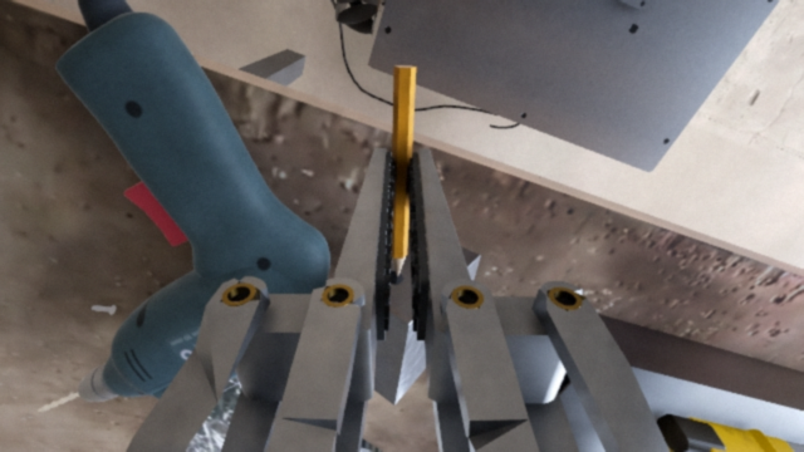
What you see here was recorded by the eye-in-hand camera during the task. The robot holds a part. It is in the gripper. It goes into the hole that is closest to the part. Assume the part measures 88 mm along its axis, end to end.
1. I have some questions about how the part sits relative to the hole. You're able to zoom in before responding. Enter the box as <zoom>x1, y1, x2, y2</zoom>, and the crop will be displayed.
<zoom>340, 190, 470, 320</zoom>
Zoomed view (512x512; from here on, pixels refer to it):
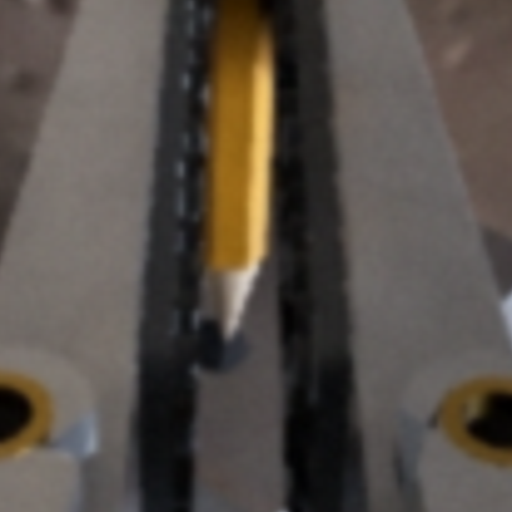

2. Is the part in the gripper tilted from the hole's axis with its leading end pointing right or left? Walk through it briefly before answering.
Leading end at [226, 340]
30 mm back along its center line: [235, 110]
If it were straight, that would be at [260, 116]
The difference has a component of 25.9 px left
At about 9.58 px/mm, that's 25.9 / 9.58 = 2.7 mm
Its rear end leans asin(2.7 / 30) = 5° that way, so its leading end points right
Answer: Right

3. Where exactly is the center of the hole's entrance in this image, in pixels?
[203, 343]

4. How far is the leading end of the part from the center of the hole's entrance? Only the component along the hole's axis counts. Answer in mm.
2.8 mm

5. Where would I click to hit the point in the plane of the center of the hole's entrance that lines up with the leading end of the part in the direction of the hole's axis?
[224, 359]
